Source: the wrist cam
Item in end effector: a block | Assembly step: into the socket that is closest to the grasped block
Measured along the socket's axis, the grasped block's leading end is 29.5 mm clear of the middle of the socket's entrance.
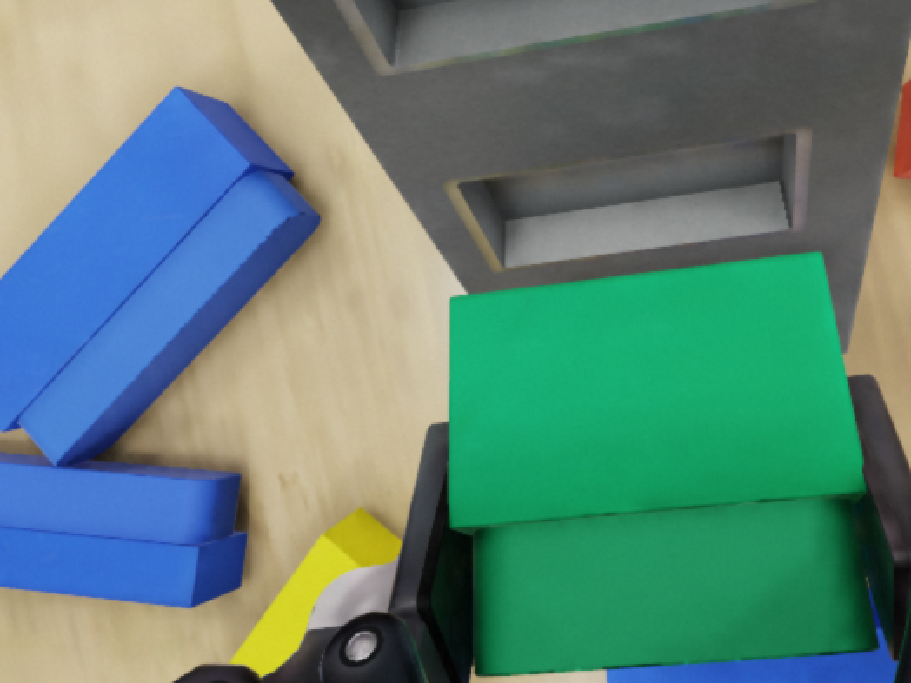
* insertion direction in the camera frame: [-0.05, -0.85, 0.52]
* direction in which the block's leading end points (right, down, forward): [-0.06, -0.90, 0.42]
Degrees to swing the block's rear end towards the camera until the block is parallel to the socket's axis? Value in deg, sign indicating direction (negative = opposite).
6
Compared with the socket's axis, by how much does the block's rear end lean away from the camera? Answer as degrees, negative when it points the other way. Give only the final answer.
6
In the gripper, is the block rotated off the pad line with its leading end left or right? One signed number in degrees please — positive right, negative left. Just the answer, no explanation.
1
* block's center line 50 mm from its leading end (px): [669, 603]
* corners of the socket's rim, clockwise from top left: [455, 183], [797, 132], [792, 229], [503, 268]
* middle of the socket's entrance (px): [634, 207]
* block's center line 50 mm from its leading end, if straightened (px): [666, 600]
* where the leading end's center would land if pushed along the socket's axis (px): [628, 174]
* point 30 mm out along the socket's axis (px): [646, 335]
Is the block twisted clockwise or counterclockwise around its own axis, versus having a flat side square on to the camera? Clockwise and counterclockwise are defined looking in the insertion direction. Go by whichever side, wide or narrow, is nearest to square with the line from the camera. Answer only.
counterclockwise
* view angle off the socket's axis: 57°
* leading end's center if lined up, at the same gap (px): [645, 333]
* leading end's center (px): [640, 305]
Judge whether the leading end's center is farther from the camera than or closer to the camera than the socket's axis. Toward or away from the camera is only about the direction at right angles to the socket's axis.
closer
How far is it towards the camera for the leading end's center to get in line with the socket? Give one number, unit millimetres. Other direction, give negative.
-12
